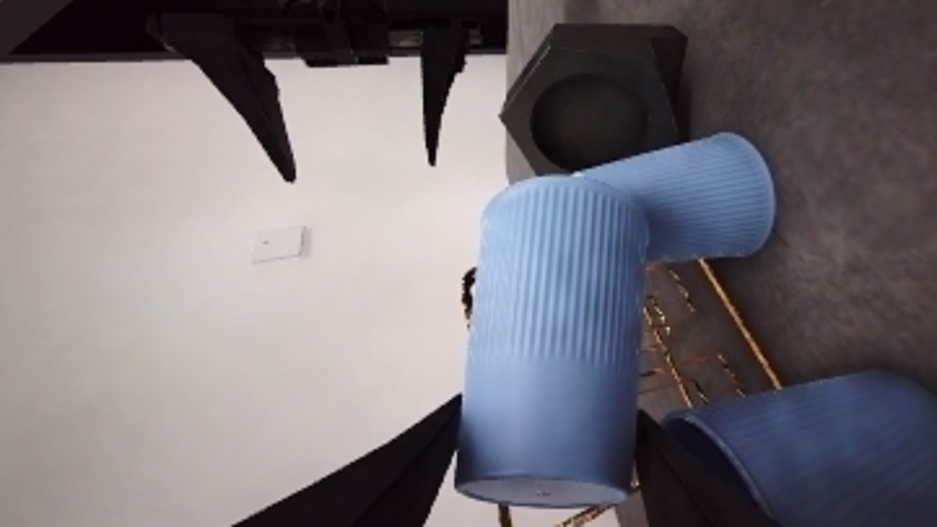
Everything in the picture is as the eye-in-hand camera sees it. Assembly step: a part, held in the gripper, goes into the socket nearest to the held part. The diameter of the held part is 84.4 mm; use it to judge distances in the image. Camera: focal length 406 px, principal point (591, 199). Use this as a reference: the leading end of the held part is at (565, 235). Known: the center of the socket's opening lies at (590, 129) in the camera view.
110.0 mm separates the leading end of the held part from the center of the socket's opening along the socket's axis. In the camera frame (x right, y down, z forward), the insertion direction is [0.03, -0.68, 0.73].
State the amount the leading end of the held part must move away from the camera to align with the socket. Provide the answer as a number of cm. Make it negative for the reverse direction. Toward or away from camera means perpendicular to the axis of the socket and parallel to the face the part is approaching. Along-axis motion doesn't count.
0.75

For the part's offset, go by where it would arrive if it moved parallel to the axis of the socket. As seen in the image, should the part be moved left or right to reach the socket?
Right

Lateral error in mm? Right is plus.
-9.4 mm

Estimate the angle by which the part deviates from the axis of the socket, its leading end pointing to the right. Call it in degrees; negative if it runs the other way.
-0.8

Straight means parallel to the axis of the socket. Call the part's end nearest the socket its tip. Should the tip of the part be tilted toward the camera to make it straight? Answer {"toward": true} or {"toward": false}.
{"toward": false}

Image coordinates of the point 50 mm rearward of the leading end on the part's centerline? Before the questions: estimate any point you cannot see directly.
(557, 328)

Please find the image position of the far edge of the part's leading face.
(562, 282)

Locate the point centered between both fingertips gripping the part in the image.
(551, 405)

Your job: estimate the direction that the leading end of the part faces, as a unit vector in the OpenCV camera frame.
[0.02, -0.71, 0.70]

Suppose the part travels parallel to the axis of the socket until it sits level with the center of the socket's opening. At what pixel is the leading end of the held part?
(577, 119)

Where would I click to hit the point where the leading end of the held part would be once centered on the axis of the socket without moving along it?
(583, 246)

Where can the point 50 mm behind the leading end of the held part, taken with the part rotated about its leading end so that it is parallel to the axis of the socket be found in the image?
(555, 325)
